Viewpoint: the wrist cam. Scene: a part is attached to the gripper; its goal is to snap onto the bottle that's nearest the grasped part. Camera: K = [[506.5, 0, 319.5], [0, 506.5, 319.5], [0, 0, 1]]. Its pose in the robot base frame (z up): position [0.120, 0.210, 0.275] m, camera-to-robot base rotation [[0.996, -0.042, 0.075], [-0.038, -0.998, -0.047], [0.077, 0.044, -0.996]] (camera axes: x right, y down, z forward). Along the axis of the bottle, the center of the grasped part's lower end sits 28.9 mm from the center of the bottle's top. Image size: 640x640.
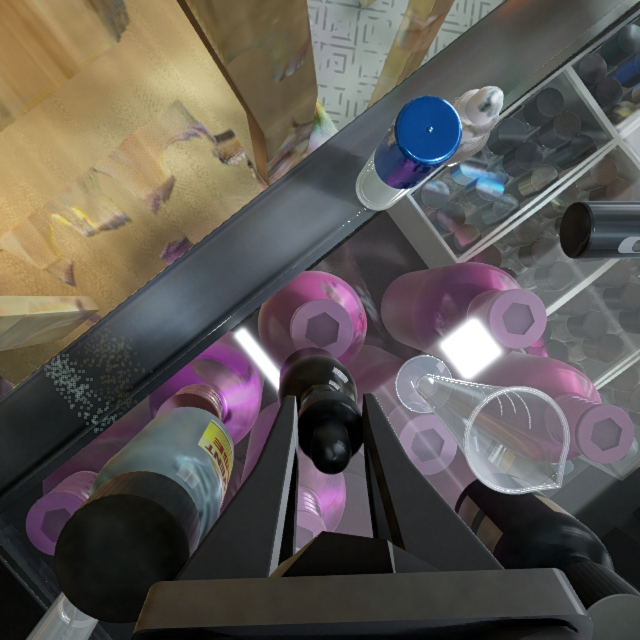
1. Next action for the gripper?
Swing the part's rear end 5° to the right and 4° toward the top of the picture, pivoting on its leading end. Move the part 2.2 mm toward the bottom of the picture. Then push it straight on.

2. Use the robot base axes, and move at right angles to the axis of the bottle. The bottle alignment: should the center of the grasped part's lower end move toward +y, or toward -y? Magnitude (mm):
2.2 mm -y

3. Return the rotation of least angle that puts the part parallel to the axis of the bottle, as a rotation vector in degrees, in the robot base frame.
[-3, 5, 0]

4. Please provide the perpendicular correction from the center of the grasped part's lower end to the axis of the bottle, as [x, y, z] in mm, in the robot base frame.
[-0.1, -2.2, 0.0]

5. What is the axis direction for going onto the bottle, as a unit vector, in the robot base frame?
[0.00, 0.00, -1.00]

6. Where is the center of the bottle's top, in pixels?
[322, 409]

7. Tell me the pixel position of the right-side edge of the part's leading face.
[362, 421]

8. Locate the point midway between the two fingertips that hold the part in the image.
[329, 406]

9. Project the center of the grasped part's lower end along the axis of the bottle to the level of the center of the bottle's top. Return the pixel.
[322, 403]
